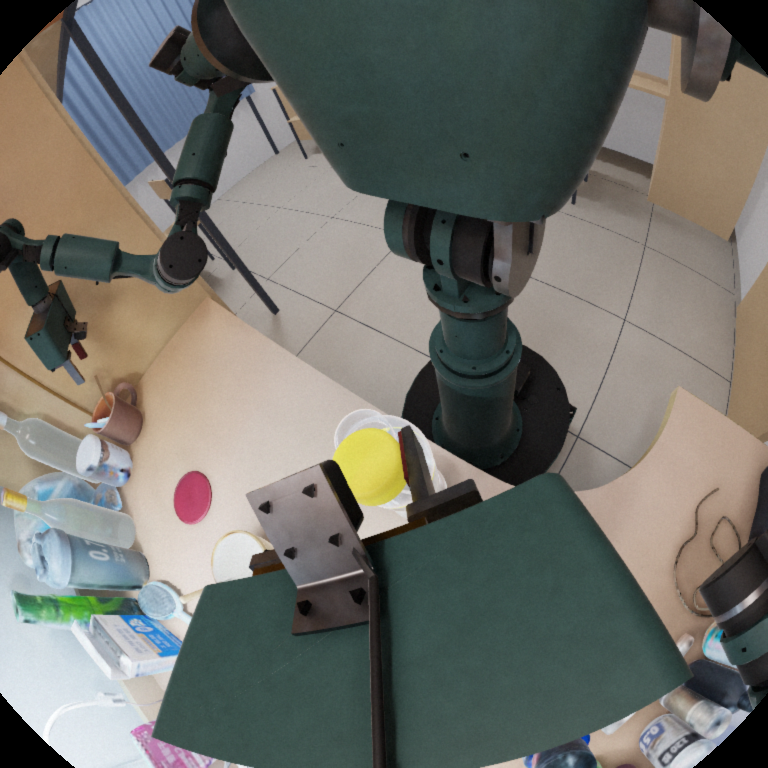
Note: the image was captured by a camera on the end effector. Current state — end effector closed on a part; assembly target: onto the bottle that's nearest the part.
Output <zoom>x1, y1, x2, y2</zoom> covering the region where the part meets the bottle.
<zoom>240, 340, 500, 600</zoom>
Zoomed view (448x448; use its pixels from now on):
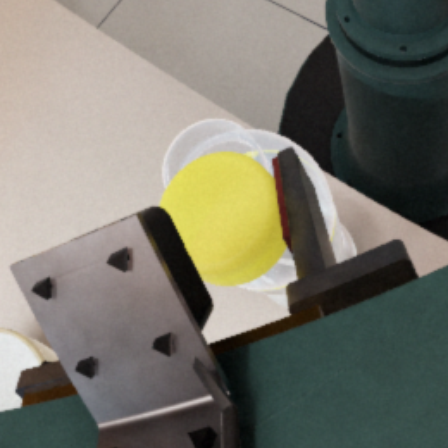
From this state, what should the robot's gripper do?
Swing the part's top 7° to the right and 6° toward the bottom of the picture, pivoting on its bottom. Shift the part 12.3 mm to the left and 25.4 mm toward the top of the picture. Then guide it straight on.
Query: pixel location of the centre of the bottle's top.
(209, 165)
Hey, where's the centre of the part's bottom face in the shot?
(233, 226)
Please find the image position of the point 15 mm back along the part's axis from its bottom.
(214, 210)
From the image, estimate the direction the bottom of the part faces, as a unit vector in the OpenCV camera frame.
[0.36, 0.53, 0.77]
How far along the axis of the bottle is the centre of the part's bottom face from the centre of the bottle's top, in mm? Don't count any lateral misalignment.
11.3 mm
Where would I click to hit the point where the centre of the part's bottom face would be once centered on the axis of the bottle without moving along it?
(199, 155)
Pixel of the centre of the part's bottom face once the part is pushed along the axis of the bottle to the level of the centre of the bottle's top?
(242, 233)
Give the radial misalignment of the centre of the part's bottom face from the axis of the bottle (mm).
28.3 mm
